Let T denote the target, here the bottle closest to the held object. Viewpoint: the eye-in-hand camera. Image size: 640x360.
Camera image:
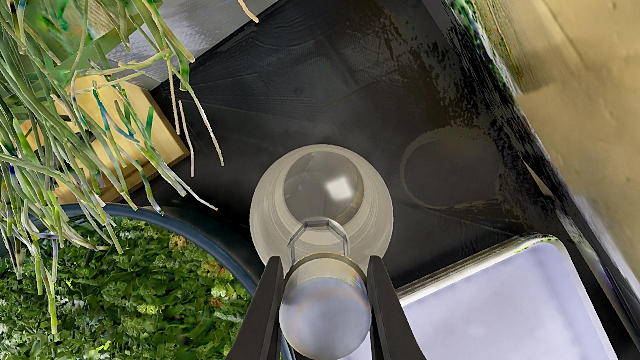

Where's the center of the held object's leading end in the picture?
(325, 294)

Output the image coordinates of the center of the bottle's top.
(318, 257)

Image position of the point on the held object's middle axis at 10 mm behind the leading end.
(325, 307)

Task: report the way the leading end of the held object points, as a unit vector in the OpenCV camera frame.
[0.02, -0.13, 0.99]

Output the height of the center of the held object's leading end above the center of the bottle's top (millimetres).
9 mm

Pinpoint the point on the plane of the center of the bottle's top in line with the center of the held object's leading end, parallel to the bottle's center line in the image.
(325, 285)

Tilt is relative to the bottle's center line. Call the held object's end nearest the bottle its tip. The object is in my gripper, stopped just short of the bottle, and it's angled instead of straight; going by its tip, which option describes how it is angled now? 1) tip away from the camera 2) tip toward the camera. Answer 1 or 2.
2

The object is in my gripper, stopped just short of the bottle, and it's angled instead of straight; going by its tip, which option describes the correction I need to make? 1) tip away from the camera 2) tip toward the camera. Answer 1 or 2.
1

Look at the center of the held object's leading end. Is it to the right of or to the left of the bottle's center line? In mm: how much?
right, 3 mm

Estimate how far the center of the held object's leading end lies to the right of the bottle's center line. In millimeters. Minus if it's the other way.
3

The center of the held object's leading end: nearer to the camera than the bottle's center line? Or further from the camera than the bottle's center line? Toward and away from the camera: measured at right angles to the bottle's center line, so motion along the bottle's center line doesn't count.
further
